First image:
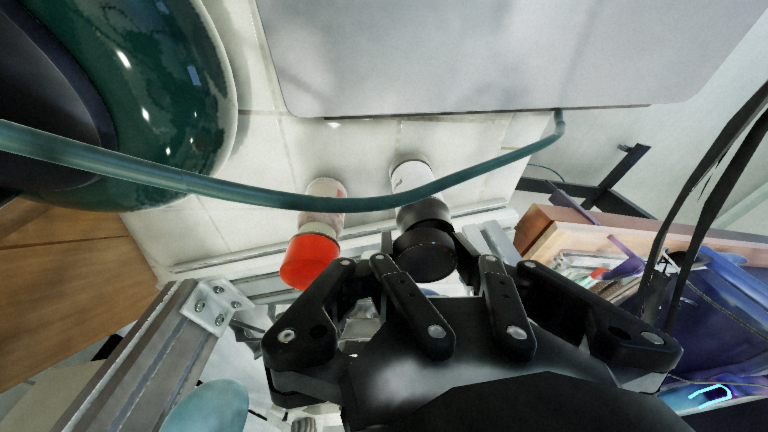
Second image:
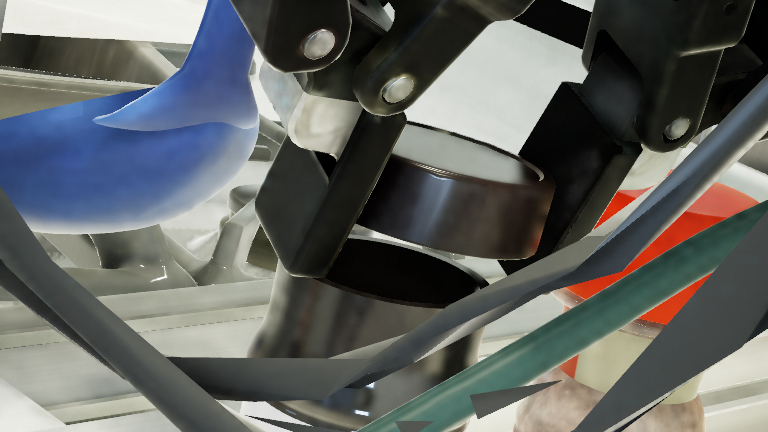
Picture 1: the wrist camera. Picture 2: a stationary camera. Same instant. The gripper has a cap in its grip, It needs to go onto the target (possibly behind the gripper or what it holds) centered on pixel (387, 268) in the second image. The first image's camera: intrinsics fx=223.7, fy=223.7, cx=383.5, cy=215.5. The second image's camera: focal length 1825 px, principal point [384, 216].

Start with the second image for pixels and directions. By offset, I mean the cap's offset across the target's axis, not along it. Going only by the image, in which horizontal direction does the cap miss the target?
Rightward
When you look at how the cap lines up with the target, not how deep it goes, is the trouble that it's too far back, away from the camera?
Yes
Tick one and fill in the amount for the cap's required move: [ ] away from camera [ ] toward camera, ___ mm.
Toward camera, 5.1 mm
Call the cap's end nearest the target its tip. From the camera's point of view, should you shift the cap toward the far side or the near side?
The near side
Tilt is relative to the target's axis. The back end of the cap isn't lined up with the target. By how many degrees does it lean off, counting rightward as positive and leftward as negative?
+4°
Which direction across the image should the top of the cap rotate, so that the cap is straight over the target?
Left
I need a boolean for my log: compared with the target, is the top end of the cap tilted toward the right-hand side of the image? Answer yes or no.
yes
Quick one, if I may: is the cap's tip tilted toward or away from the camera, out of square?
Toward
